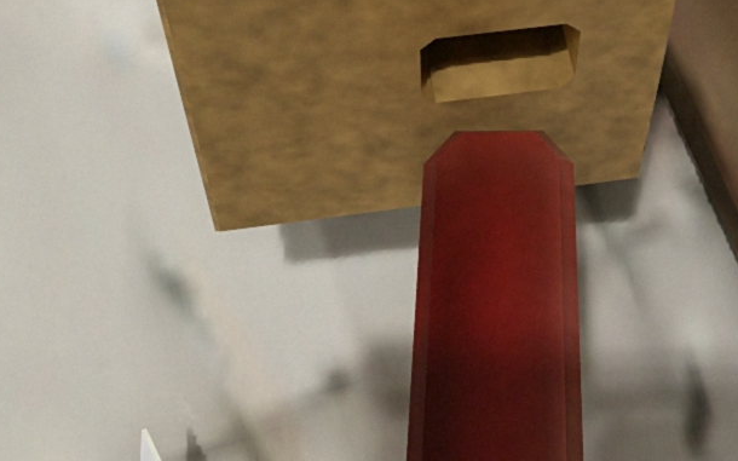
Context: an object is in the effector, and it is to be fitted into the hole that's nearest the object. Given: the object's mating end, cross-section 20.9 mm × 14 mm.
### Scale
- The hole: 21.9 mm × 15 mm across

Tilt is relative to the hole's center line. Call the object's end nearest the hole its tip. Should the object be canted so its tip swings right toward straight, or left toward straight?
Left
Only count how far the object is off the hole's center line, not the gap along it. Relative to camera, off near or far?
Far
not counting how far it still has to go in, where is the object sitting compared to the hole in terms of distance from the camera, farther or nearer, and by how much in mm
farther, 13.8 mm
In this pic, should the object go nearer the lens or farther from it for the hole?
Nearer
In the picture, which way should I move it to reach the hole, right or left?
right
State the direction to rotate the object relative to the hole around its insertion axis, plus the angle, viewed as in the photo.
clockwise, 2°
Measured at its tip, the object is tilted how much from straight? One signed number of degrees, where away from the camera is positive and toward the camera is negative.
+9°
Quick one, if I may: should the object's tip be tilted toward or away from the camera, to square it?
Toward
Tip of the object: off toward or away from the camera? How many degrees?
Away, 9°
